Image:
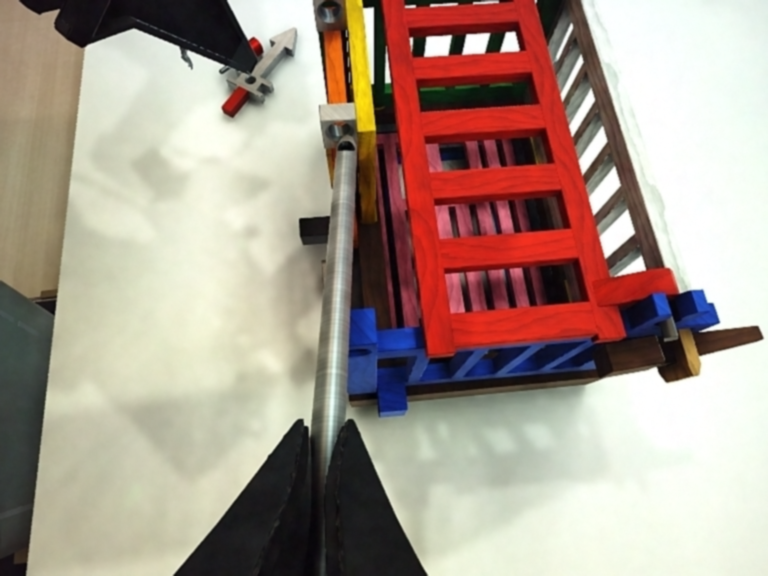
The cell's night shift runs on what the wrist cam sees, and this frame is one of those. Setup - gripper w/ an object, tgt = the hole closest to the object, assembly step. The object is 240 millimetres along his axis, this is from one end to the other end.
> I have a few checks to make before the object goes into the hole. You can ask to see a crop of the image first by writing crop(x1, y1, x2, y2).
crop(280, 100, 380, 200)
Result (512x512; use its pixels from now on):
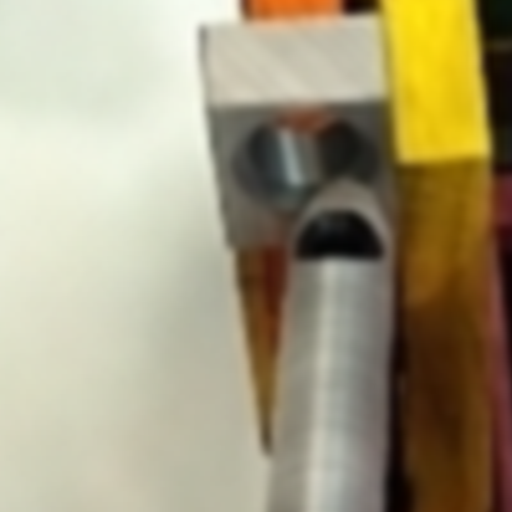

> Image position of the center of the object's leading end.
(345, 203)

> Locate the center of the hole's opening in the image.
(304, 162)

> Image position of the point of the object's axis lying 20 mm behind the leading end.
(334, 361)

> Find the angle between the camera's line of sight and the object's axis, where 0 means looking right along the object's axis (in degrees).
33

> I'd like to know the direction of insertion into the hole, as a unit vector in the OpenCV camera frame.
[-0.09, -0.94, 0.34]

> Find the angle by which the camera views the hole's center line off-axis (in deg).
52

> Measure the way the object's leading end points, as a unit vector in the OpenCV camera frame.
[-0.01, -0.76, 0.65]

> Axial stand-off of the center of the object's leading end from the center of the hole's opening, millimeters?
4.1 mm

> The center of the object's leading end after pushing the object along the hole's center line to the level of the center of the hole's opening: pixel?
(341, 160)

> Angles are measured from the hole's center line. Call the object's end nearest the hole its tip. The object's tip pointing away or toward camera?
away

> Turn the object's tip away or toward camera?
toward

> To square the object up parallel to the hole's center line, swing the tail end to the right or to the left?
right

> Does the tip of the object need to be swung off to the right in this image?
No.
